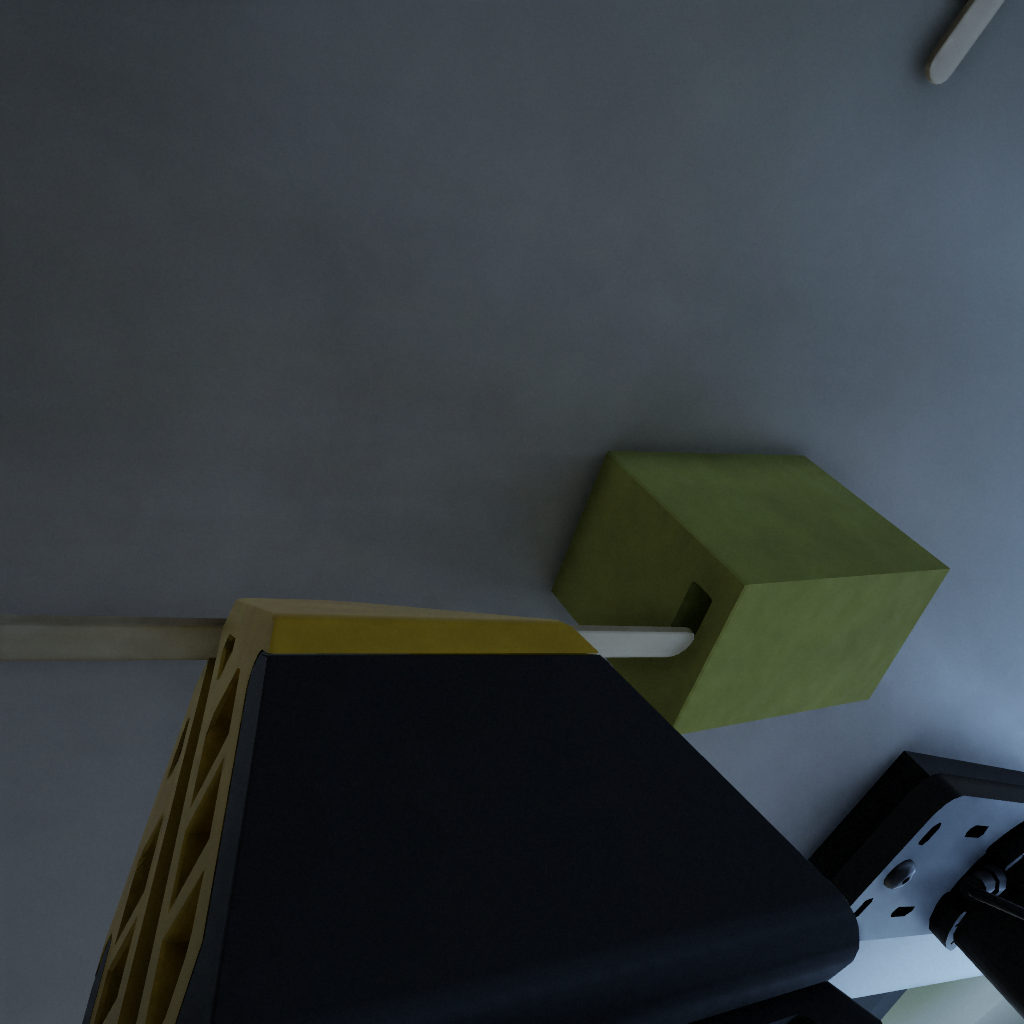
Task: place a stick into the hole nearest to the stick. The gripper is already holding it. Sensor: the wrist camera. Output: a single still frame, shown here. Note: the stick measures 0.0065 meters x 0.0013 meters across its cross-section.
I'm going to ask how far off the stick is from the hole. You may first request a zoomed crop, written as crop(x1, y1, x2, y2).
crop(570, 530, 780, 740)
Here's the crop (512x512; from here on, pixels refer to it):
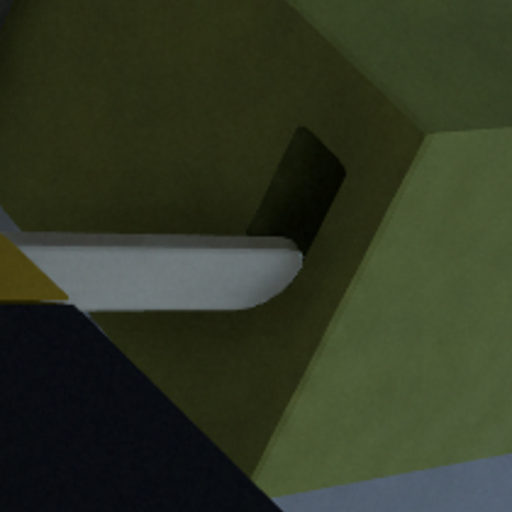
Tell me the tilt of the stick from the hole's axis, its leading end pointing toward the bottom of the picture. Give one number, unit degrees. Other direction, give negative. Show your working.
Leading end at [289, 273]
10 mm back along its center line: [184, 273]
If it were straight, that would be at [179, 286]
The difference has a component of 13.1 px toward the top of the picture
At about 15.25 px/mm, that's 13.1 / 15.25 = 0.9 mm
Its back end leans asin(0.9 / 10) = 5° that way, so its leading end points toward the bottom of the picture
Answer: 5
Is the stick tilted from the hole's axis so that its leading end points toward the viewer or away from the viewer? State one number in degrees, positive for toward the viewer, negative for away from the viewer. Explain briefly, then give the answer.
Leading end at [289, 273]
10 mm back along its center line: [184, 273]
If it were straight, that would be at [179, 286]
The difference has a component of 6.2 px toward the viewer
At about 9.96 px/mm, that's 6.2 / 9.96 = 0.6 mm
Its back end leans asin(0.6 / 10) = 3° that way, so its leading end points away from the viewer
Answer: -3
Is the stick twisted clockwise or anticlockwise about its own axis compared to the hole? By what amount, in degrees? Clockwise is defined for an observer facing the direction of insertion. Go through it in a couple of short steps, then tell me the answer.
Across its leading end, its midline runs from [284, 266] to [293, 281]
Matched to the hole, that would run from [283, 267] to [294, 279]
So it's rolled about 10° clockwise
Answer: Clockwise, 10°
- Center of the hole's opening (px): [294, 206]
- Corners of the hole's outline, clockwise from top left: [300, 120], [349, 169], [288, 292], [242, 241]
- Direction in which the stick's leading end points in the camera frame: [0.80, 0.08, 0.60]
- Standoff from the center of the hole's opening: 1.2 mm
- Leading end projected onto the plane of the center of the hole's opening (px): [302, 272]
